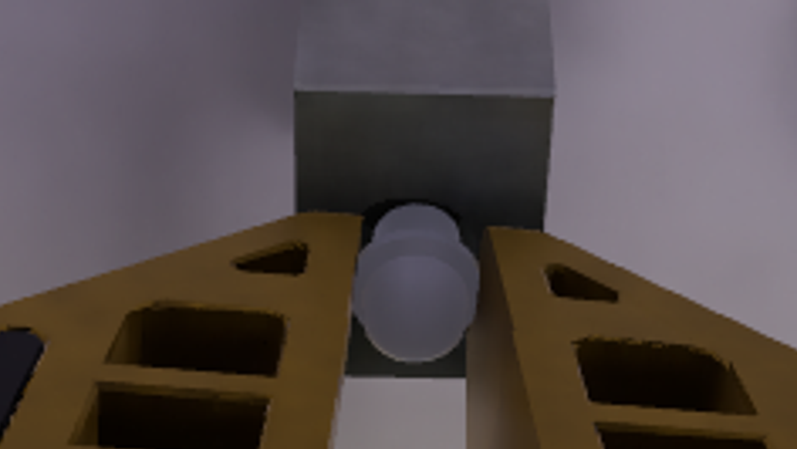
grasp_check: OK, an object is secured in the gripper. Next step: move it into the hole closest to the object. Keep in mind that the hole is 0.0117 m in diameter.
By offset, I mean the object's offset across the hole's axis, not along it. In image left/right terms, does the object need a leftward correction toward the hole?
Yes
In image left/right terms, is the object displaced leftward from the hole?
No
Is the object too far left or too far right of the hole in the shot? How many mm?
Right, 0.7 mm
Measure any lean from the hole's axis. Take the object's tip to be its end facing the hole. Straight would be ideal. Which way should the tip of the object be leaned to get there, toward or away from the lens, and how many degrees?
Toward the lens, 7°
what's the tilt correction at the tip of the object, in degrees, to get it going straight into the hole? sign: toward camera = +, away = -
+7°
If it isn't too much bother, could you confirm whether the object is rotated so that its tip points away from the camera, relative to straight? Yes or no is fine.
Yes
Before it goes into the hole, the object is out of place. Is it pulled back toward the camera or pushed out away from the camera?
Pulled back
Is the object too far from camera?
No
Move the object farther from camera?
Yes
